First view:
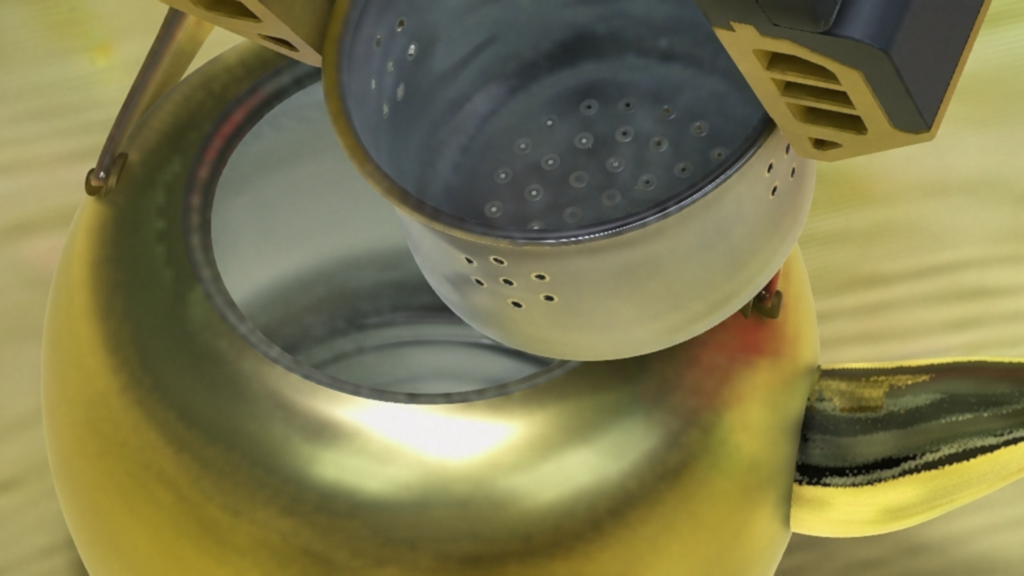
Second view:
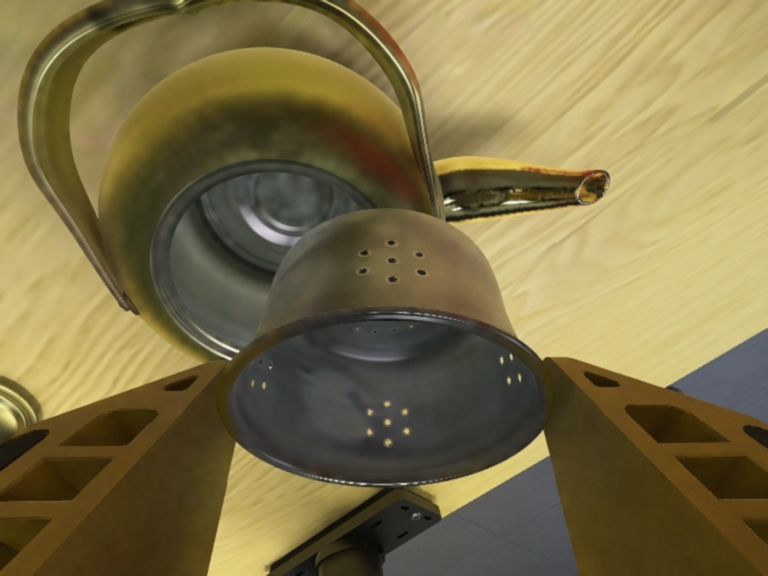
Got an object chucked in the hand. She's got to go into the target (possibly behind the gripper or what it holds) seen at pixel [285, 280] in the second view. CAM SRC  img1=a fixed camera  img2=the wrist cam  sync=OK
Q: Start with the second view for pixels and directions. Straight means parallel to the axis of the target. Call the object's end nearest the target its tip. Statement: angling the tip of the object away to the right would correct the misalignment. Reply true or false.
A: false
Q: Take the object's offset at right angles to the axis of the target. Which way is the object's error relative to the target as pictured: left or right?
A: Right
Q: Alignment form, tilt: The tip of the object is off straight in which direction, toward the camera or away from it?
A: The tip is off straight by 10° toward the camera.
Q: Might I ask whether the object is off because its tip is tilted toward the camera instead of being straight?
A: Yes
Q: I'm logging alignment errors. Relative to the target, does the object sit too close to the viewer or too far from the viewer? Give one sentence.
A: It sits too close to the viewer.
